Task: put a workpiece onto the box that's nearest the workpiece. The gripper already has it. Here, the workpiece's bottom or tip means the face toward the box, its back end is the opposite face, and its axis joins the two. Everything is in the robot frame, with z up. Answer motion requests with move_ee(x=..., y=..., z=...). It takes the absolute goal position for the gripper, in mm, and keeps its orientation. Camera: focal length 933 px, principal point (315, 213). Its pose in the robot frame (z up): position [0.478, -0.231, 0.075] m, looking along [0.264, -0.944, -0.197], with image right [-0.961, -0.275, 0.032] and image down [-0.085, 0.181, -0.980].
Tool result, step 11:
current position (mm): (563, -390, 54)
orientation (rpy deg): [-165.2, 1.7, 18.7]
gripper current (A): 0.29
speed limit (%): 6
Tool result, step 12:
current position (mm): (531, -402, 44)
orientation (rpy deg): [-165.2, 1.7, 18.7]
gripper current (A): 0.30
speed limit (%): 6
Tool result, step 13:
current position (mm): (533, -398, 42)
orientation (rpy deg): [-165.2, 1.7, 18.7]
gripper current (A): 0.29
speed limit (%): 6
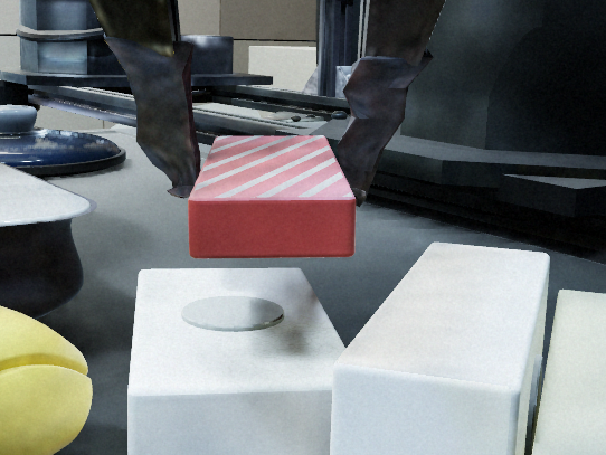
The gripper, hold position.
move_ee(x=533, y=-398, z=42)
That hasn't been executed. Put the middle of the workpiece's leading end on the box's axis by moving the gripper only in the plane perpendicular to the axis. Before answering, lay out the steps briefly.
Now at (533, -398, 42)
Move by (4, 9, 0)
x: 533 + 4 = 537
y: -398 + 9 = -389
z: 42 + 0 = 42
Final answer: move_ee(x=537, y=-389, z=42)
